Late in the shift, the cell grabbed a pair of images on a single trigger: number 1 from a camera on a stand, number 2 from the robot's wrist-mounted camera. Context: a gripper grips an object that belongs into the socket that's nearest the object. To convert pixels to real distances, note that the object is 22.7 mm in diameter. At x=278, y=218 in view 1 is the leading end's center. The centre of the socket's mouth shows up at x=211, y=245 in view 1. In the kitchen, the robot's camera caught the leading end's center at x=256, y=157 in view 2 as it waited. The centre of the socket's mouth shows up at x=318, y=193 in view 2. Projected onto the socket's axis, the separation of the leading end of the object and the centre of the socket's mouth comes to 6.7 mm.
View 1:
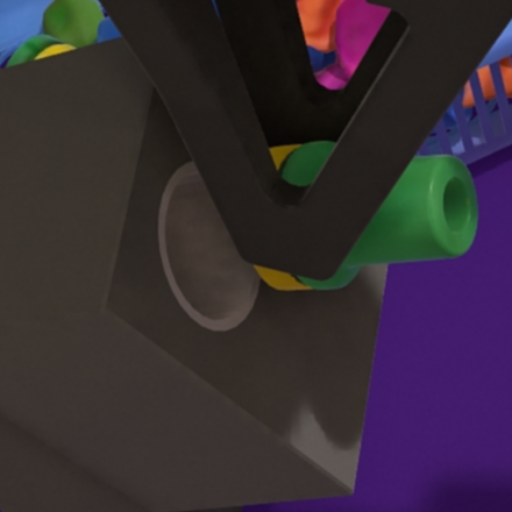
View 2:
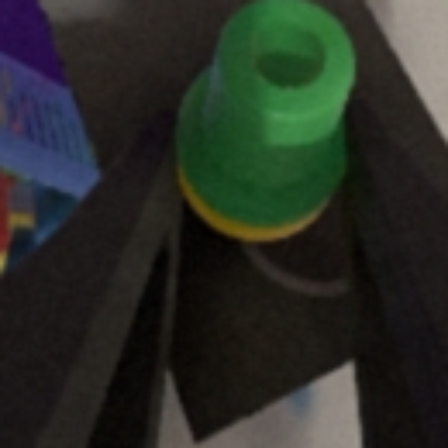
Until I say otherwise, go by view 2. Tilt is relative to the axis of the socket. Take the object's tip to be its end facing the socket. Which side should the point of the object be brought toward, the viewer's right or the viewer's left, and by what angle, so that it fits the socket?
The viewer's right, 2°
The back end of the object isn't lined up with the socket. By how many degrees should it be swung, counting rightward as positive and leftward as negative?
-2°
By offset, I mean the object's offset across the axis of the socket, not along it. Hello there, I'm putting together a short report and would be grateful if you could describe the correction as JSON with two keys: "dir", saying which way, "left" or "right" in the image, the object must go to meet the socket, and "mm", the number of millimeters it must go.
{"dir": "right", "mm": 9}
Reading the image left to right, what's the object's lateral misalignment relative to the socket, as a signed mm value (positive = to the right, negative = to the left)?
-9 mm
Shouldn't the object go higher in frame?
No
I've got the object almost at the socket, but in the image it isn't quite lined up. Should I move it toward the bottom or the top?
bottom
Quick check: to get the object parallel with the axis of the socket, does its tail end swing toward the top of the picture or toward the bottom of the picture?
Down
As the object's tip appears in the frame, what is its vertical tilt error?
Tip tilted down
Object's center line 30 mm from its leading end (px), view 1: x=449, y=206
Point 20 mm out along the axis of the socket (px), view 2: x=340, y=155
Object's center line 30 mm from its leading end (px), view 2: x=285, y=58
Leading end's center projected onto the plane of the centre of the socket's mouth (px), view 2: x=253, y=170
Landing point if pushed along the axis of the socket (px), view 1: x=243, y=225
